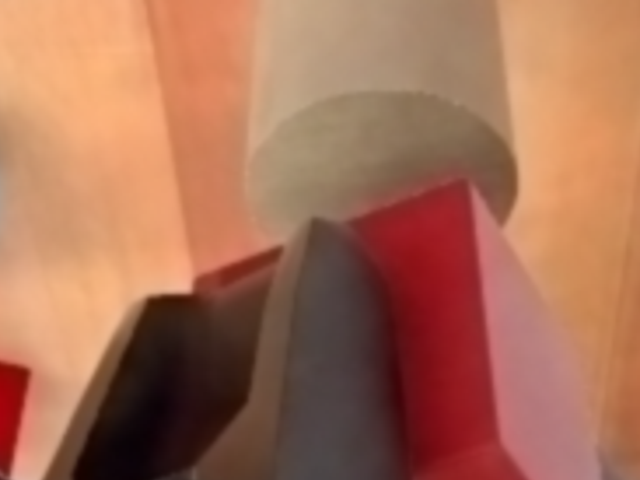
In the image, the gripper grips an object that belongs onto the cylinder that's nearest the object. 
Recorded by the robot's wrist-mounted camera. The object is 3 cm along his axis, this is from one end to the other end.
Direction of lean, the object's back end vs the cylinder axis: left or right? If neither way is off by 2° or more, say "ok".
ok

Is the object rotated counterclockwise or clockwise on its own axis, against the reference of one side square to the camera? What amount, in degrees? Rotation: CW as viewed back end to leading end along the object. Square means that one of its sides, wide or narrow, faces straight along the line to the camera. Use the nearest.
24° counterclockwise

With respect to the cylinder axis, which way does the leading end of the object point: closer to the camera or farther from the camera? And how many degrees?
2° farther

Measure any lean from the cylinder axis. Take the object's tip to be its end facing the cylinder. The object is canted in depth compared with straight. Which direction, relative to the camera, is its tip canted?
Away from the camera

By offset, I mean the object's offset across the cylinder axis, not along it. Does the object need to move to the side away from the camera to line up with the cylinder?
No

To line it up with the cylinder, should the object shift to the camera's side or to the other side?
the camera's side
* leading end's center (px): (392, 314)
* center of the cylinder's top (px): (382, 191)
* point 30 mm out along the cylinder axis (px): (388, 428)
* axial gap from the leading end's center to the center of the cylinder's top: 14 mm
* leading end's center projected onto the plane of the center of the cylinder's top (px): (389, 213)
